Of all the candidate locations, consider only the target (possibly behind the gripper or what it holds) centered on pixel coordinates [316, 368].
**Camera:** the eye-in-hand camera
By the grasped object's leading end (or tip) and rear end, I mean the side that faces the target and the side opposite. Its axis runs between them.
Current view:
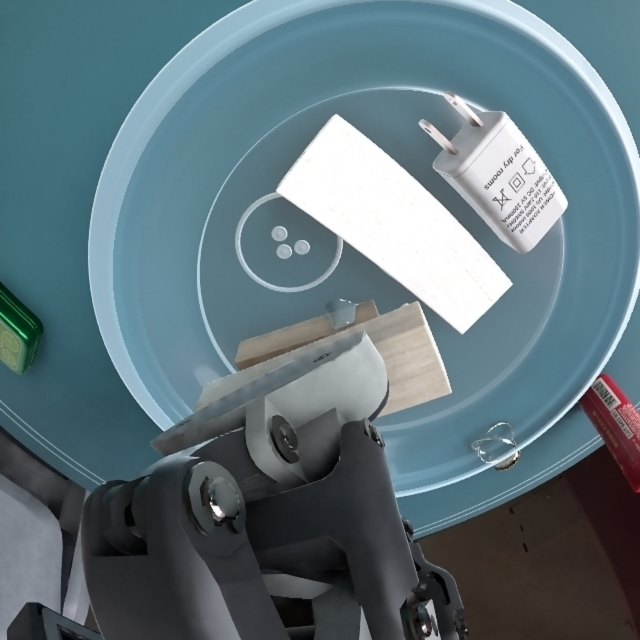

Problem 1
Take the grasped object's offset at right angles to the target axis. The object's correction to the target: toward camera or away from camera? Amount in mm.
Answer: Away from camera, 2.9 mm.
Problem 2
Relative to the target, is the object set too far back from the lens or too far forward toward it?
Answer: Too far forward toward the lens, 2.9 mm.
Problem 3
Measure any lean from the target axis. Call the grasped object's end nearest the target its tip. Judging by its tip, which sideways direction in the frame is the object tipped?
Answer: Right
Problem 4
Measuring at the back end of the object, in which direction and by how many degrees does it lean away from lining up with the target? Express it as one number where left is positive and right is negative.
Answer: +8°
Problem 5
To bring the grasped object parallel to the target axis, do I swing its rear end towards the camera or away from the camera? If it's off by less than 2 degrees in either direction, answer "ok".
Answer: ok
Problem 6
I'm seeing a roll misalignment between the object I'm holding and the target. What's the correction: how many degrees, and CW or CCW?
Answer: 10° CW
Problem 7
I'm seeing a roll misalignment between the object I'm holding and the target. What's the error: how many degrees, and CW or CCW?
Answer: 10° CCW
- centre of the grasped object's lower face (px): (316, 377)
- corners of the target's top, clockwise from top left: (232, 362), (380, 316), (396, 372), (264, 409)
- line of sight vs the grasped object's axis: 42 degrees
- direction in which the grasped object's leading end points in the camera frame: [0.11, -0.52, 0.85]
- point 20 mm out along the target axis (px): (318, 405)
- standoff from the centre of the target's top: 8.4 mm
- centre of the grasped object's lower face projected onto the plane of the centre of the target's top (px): (316, 363)
